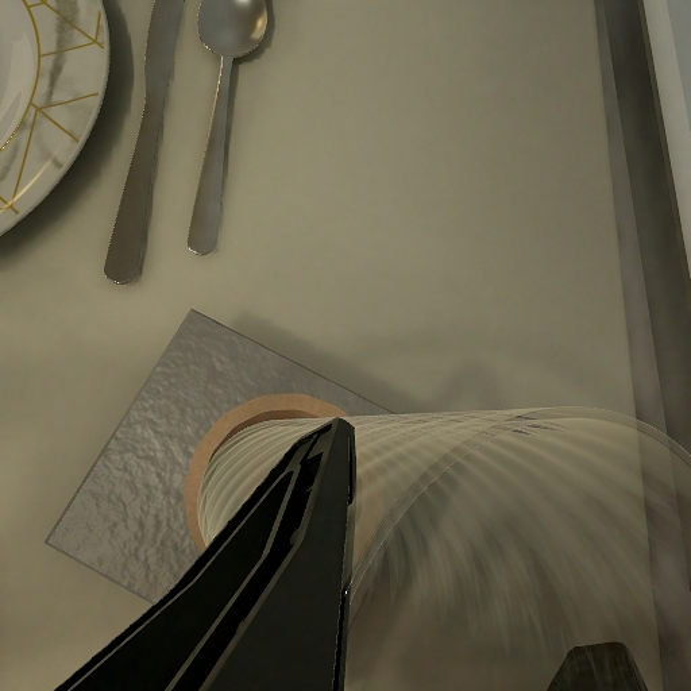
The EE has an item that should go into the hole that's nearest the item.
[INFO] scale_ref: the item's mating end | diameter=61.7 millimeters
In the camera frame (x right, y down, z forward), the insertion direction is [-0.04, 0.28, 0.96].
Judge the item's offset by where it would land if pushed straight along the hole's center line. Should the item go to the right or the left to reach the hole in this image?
The right
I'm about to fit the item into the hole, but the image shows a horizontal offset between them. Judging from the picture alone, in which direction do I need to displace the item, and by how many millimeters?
Right, 2 mm.
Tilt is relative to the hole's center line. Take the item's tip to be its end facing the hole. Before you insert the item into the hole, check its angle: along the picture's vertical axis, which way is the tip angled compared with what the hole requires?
Up
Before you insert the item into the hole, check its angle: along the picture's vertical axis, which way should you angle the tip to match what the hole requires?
Down
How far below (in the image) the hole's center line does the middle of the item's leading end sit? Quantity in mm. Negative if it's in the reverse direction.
4
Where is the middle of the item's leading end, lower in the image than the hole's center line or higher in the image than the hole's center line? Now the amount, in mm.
lower, 4 mm
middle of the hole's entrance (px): [285, 490]
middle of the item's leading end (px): [276, 499]
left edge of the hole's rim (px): [201, 490]
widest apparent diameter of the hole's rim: 170 px
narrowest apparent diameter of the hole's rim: 163 px
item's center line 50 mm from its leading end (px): [328, 532]
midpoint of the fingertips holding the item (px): [474, 557]
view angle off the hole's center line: 5°
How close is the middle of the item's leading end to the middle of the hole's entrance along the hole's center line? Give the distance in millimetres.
Unclear when looking along the axis: roughly 7 to 34 mm. A look from the side would help.
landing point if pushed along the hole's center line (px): [279, 501]
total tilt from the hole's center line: 25°
